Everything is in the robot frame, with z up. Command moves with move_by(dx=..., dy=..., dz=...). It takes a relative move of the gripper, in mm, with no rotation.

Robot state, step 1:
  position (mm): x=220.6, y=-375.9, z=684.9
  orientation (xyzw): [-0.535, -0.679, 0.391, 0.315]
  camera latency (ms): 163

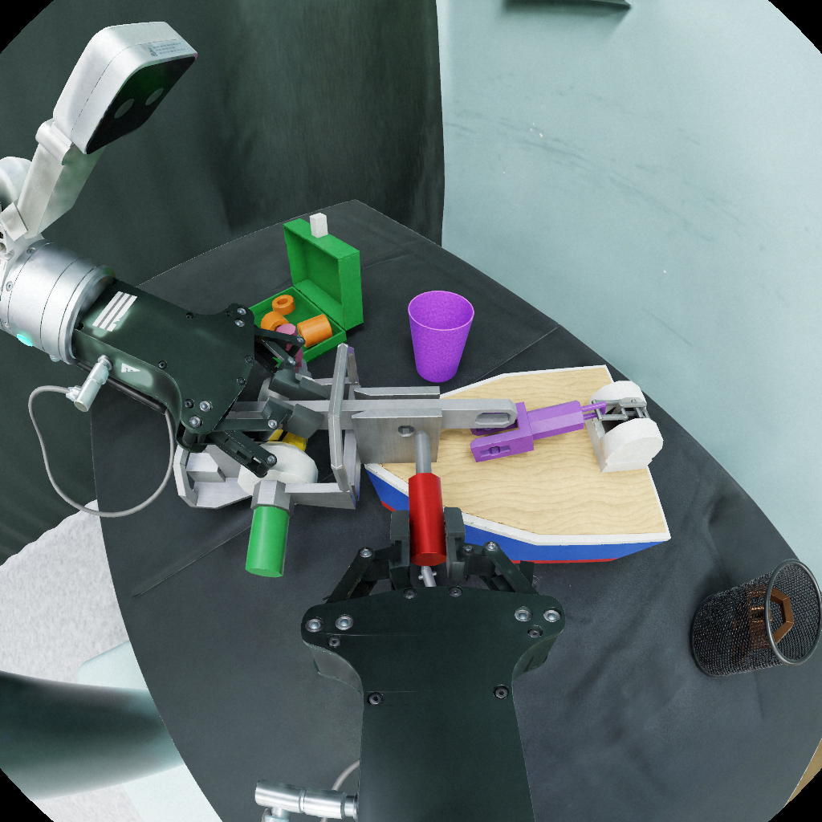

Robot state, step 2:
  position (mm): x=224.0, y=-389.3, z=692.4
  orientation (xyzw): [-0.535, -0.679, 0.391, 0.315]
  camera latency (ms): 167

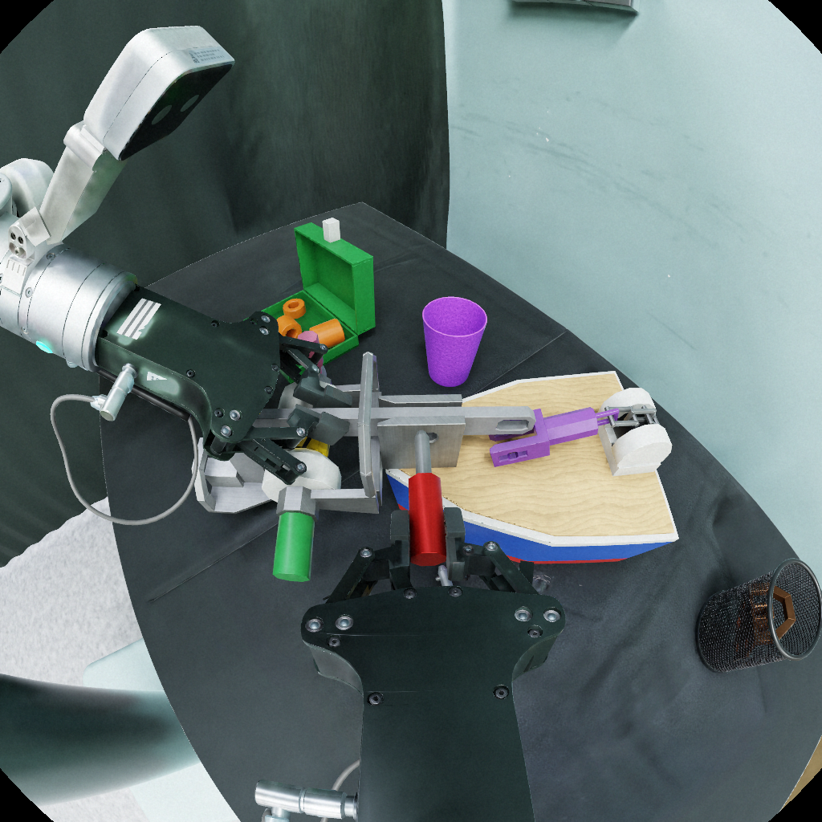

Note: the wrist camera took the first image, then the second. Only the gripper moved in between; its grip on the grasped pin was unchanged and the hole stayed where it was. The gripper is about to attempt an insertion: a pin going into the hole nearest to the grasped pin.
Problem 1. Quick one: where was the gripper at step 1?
x=220.6, y=-375.9, z=684.9

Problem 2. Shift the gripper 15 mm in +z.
move_by(dx=0.0, dy=0.0, dz=15.0)
